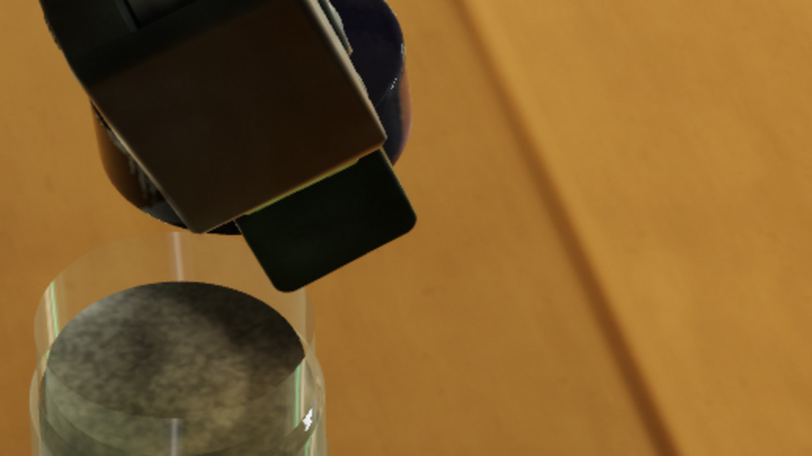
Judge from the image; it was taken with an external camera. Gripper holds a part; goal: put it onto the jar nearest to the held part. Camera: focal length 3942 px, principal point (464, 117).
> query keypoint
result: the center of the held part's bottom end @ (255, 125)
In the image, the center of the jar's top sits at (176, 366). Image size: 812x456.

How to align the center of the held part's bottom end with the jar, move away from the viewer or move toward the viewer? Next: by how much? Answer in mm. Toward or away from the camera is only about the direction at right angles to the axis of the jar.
19.5 mm toward
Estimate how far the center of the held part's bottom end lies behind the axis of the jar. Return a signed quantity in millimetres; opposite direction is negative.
+19.5
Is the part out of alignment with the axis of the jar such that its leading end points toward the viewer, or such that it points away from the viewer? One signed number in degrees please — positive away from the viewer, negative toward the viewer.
+4
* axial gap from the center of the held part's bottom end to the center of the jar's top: 27.6 mm
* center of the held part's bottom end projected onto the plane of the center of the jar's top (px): (258, 273)
